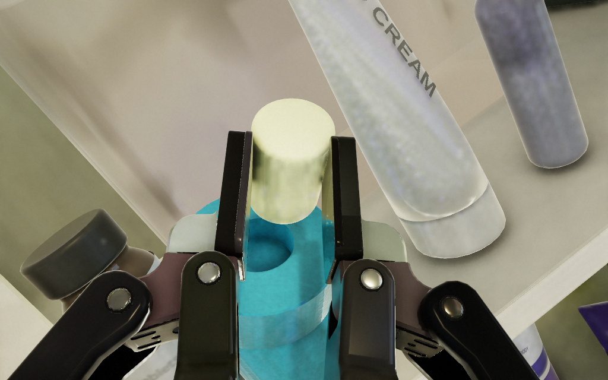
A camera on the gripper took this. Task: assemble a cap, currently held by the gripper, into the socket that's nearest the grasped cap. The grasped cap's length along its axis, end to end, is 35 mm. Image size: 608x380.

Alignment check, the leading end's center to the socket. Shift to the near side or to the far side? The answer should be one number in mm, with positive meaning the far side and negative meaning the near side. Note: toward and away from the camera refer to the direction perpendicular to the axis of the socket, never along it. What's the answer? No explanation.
1.3
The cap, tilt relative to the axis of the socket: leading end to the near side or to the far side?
far side
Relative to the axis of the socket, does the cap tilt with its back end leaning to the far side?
no
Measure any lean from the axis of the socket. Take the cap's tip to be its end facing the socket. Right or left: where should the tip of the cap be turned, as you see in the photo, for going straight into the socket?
right
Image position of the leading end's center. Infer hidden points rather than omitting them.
(283, 195)
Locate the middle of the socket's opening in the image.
(259, 243)
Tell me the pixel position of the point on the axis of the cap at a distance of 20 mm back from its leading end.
(287, 159)
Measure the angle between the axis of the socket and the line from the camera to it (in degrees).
41
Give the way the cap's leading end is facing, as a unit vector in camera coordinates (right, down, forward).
[-0.11, 0.58, 0.81]
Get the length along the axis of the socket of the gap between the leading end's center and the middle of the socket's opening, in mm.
26.8
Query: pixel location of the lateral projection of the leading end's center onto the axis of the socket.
(256, 193)
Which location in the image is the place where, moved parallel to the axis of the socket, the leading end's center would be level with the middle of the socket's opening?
(282, 245)
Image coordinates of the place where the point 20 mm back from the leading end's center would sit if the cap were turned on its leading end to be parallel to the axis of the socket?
(283, 150)
